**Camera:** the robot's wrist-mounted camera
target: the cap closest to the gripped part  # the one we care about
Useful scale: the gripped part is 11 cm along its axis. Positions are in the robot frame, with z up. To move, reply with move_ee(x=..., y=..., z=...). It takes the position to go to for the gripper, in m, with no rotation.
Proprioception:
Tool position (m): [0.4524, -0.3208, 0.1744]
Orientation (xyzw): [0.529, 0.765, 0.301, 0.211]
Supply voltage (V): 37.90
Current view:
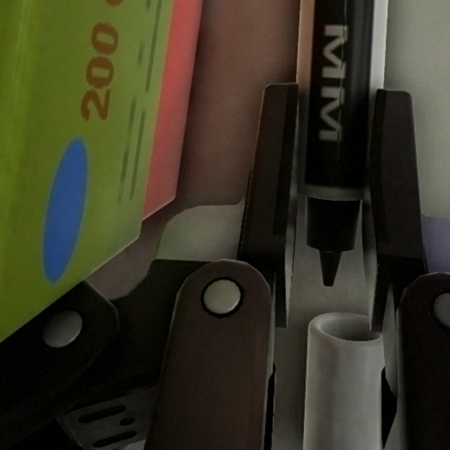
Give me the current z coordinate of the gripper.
0.1744
